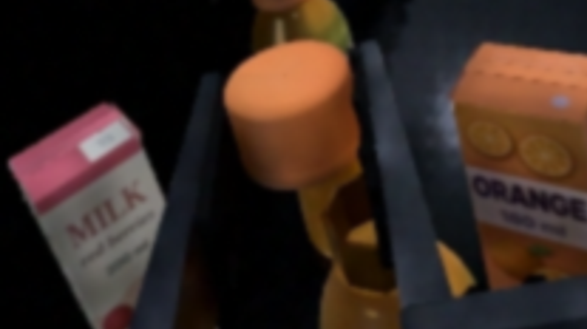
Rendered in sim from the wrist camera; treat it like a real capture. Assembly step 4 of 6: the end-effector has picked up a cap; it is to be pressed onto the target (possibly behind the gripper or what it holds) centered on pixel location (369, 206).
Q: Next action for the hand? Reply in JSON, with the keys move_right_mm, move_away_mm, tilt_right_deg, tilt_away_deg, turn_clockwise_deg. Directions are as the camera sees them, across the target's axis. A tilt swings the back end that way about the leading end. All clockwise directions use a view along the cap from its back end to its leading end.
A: {"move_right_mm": 10.5, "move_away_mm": 0.8, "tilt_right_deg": 0, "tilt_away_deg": -3, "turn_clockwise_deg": 0}

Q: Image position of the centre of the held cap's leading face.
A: (305, 141)

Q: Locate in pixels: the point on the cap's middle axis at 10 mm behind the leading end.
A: (294, 107)

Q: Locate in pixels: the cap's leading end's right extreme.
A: (368, 122)

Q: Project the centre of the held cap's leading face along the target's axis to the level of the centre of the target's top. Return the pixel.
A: (330, 221)

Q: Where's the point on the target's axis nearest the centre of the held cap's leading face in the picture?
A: (347, 126)

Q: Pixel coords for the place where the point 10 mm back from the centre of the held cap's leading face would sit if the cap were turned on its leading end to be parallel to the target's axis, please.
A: (295, 108)

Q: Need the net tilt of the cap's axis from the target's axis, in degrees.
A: 3
